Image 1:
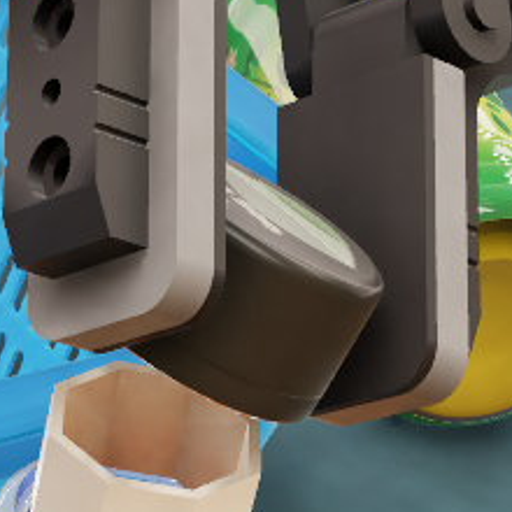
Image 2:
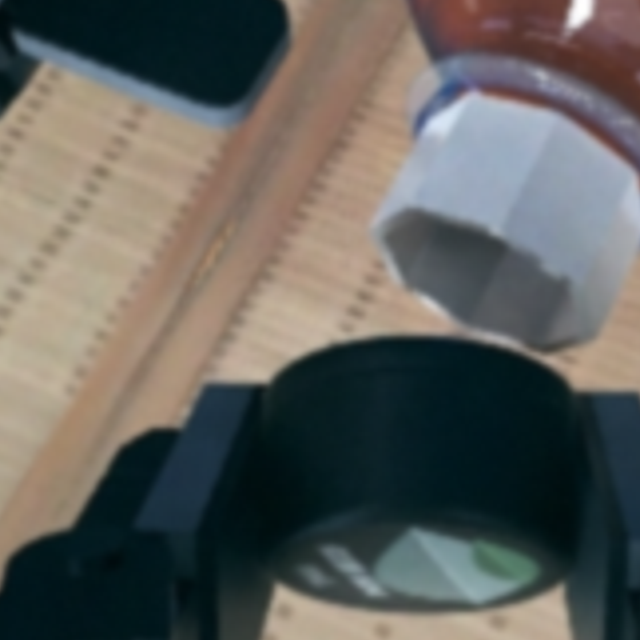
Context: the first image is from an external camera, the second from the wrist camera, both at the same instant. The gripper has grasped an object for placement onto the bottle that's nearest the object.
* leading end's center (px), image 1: [184, 341]
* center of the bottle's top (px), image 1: [157, 428]
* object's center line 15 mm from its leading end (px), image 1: [257, 225]
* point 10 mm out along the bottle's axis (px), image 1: [174, 354]
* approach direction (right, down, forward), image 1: [-0.14, 0.84, 0.52]
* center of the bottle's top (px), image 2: [482, 285]
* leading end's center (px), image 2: [420, 403]
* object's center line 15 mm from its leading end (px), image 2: [417, 551]
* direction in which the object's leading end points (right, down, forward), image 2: [0.01, -0.88, 0.47]
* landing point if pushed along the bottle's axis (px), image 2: [476, 292]
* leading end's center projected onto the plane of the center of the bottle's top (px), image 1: [161, 440]
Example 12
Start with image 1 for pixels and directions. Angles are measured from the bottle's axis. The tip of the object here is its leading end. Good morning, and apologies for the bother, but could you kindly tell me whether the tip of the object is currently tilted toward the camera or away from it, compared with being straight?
Toward
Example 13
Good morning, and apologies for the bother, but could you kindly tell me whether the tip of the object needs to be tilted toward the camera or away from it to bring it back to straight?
Away
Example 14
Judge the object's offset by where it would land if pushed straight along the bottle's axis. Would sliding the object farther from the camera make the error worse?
No
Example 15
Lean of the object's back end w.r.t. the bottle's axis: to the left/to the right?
right
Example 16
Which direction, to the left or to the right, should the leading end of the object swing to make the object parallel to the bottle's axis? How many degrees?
right, 18°
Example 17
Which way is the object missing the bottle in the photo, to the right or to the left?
It's missing it to the right.
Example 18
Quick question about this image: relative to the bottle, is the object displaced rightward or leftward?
It's displaced rightward.
